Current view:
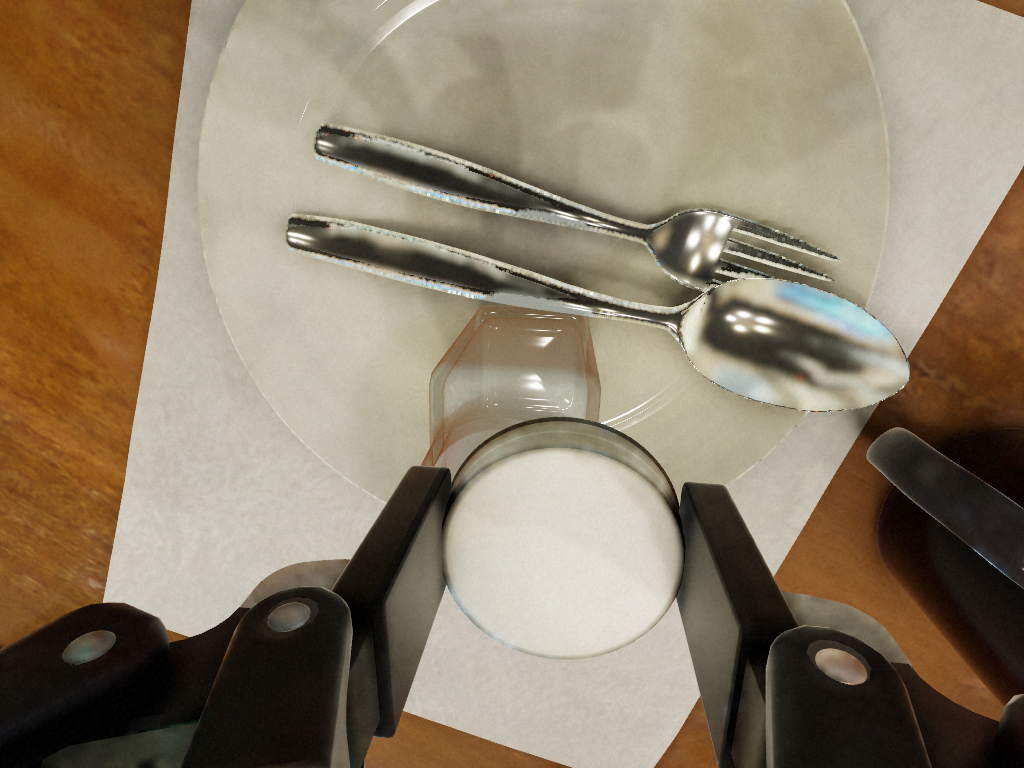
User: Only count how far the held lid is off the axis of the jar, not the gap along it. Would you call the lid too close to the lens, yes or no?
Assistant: Yes
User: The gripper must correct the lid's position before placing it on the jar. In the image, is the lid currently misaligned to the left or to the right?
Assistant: To the right
